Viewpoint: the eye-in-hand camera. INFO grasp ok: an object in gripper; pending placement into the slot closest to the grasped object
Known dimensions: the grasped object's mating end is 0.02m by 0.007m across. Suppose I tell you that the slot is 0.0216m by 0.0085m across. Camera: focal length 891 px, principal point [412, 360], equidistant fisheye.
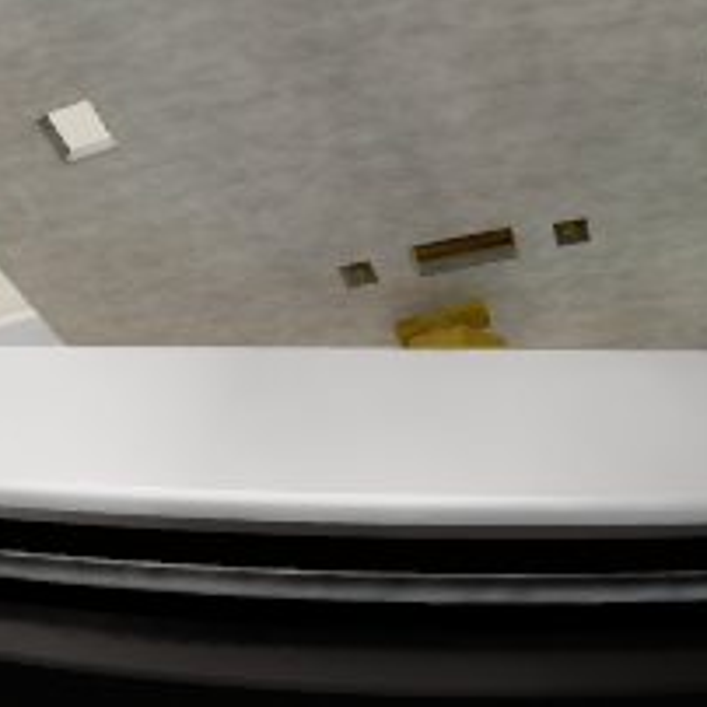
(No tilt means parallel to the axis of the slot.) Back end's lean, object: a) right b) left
a
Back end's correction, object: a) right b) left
b
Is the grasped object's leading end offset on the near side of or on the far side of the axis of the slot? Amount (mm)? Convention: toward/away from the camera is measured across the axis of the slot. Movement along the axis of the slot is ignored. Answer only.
Far side, 11 mm
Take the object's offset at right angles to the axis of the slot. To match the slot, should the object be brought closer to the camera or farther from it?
Closer
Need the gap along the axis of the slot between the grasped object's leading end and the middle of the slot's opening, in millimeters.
8 mm
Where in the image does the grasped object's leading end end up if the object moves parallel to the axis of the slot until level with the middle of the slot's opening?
[439, 289]
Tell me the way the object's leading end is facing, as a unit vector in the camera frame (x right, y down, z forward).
[-0.12, -0.79, 0.60]
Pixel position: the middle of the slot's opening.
[463, 253]
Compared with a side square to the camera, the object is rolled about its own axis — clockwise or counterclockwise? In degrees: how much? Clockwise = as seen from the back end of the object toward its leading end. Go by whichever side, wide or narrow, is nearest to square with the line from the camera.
Counterclockwise, 8 degrees
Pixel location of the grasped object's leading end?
[440, 316]
